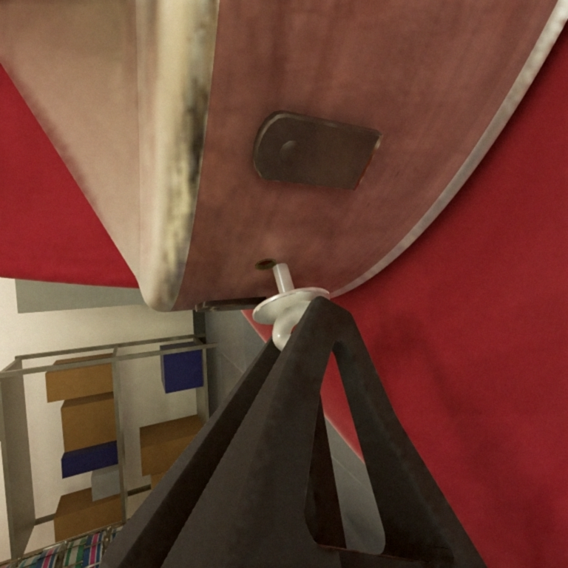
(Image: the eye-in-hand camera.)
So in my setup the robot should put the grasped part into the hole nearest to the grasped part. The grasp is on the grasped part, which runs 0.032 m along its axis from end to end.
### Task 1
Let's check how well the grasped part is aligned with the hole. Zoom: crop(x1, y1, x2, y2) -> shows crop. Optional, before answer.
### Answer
crop(230, 230, 340, 340)
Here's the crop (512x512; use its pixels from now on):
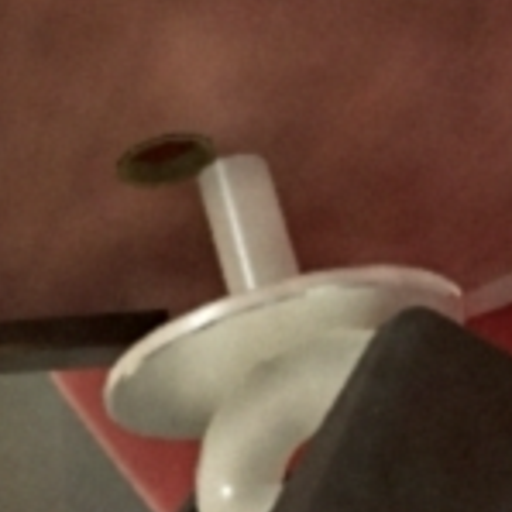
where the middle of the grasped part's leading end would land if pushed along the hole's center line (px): (227, 156)
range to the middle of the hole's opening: 11.3 cm
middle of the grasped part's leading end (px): (232, 173)

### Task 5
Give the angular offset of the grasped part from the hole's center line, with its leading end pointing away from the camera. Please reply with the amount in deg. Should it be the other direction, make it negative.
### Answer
0.6
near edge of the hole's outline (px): (161, 145)

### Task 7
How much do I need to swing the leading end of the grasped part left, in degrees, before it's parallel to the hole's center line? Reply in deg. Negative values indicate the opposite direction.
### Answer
-0.5

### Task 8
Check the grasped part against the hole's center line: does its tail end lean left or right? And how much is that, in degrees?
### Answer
right, 0.5 degrees

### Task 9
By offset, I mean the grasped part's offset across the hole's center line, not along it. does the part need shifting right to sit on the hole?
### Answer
no

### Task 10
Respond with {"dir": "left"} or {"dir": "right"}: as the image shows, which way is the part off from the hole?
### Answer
{"dir": "right"}
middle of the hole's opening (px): (167, 163)
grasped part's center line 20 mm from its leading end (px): (301, 410)
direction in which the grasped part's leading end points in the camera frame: [-0.25, -0.88, 0.40]
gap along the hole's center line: 1 mm
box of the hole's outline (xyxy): [127, 143, 207, 183]
